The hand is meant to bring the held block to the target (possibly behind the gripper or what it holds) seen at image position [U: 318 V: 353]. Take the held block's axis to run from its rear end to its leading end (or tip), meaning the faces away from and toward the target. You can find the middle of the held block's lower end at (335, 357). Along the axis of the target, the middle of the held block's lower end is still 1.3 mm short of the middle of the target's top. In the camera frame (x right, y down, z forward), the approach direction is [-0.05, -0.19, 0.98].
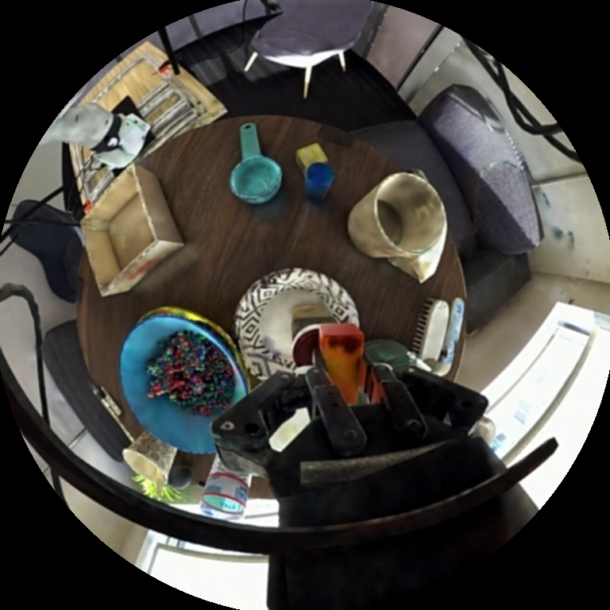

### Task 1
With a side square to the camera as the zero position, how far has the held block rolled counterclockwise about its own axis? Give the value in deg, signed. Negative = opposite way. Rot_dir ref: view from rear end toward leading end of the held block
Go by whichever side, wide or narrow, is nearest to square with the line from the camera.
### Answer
-21
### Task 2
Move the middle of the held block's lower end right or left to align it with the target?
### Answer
left
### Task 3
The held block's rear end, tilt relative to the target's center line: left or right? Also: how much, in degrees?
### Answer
left, 1 degree
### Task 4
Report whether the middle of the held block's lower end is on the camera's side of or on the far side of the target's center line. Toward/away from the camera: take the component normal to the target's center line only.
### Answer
far side
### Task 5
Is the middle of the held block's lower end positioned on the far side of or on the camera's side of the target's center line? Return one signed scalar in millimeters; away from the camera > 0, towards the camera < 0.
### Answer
7.6
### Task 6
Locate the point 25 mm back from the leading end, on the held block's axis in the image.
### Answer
(340, 371)
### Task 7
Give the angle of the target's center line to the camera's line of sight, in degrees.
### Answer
25 degrees
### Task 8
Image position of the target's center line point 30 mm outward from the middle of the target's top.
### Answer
(323, 370)
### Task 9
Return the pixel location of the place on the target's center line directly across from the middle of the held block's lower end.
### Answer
(319, 354)
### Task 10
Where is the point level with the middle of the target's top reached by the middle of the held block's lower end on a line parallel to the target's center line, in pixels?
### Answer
(335, 356)
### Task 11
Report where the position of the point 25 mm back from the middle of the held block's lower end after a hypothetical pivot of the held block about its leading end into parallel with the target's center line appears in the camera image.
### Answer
(341, 371)
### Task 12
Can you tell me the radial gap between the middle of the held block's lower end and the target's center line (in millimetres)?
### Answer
14.4 mm
